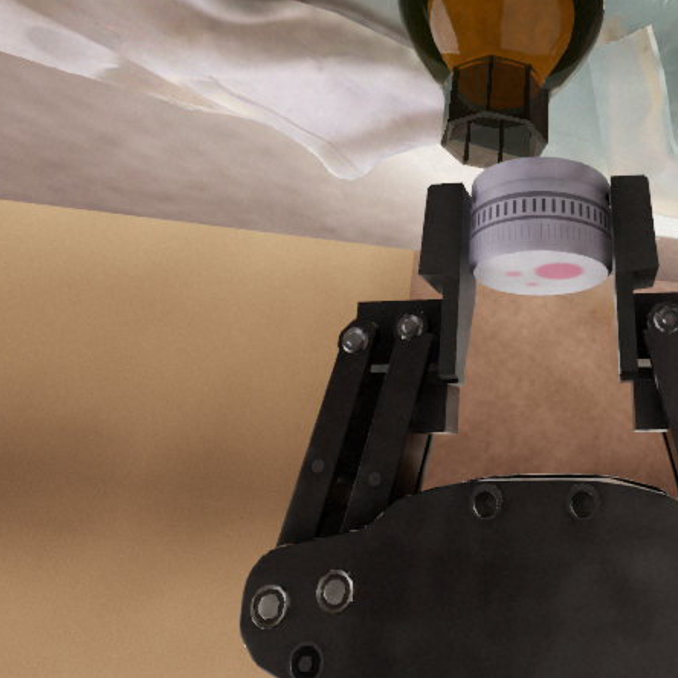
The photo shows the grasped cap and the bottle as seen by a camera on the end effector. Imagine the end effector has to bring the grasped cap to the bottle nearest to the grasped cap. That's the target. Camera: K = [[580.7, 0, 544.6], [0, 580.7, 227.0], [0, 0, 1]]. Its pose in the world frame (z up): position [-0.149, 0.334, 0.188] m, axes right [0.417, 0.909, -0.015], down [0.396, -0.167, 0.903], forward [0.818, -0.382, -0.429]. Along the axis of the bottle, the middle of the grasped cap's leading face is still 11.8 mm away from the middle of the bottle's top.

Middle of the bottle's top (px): (494, 144)
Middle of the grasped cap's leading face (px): (540, 192)
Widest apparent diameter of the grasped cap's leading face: 139 px
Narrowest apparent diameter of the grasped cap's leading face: 64 px
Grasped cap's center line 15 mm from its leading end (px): (540, 258)
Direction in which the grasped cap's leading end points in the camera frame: [0.00, -0.91, 0.40]
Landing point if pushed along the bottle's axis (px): (541, 144)
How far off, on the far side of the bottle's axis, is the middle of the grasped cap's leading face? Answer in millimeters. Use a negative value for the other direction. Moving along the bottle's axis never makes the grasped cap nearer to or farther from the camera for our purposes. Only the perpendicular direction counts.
-0.8
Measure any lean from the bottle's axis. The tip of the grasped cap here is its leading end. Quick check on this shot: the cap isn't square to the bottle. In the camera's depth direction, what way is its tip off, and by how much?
Toward the camera, 1.5°
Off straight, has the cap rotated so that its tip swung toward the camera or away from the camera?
Toward the camera
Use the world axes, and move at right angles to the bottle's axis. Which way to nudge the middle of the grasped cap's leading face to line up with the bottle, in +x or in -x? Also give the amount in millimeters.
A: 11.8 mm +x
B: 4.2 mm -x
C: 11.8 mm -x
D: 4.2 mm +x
B
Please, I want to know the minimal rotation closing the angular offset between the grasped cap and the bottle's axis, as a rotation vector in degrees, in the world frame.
[0, -2, 0]
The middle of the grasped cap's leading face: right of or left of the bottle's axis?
Right
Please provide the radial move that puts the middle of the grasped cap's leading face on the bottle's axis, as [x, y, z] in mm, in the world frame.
[-4.2, -9.5, 0.0]
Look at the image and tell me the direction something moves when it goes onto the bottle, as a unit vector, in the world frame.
[0.00, 0.00, -1.00]
